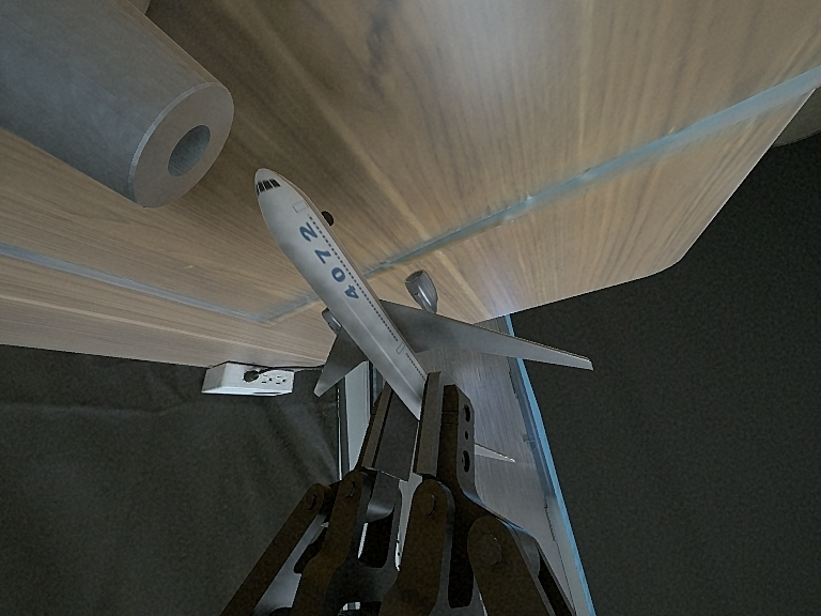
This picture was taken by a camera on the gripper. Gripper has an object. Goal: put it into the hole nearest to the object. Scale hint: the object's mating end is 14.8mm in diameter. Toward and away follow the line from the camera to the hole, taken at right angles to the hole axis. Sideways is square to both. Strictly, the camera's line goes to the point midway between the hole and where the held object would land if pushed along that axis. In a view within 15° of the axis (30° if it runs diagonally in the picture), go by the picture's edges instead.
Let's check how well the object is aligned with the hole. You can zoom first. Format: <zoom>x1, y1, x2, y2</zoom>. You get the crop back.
<zoom>130, 10, 470, 350</zoom>
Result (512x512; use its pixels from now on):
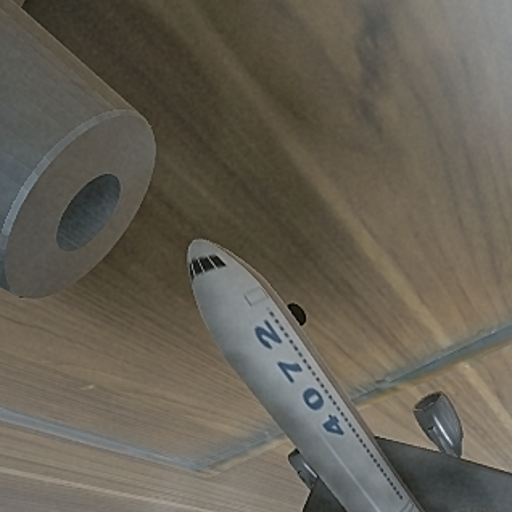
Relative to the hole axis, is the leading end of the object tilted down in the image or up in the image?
up
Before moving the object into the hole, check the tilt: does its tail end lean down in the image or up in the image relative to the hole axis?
down
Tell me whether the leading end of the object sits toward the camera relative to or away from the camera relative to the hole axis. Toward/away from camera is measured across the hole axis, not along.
toward
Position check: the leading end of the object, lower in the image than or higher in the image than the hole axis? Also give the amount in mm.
higher, 8 mm
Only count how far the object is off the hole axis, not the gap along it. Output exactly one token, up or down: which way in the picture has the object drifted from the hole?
up
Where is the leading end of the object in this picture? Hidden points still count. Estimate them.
x=193, y=239
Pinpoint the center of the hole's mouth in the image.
x=90, y=213
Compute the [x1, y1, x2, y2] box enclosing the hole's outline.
[56, 174, 120, 251]
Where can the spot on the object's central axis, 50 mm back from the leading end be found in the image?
x=342, y=447
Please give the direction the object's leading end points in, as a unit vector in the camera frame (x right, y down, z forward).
[-0.48, -0.79, -0.39]
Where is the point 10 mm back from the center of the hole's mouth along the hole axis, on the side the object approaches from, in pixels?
x=150, y=257
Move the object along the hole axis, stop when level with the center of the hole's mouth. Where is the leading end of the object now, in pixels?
x=110, y=174
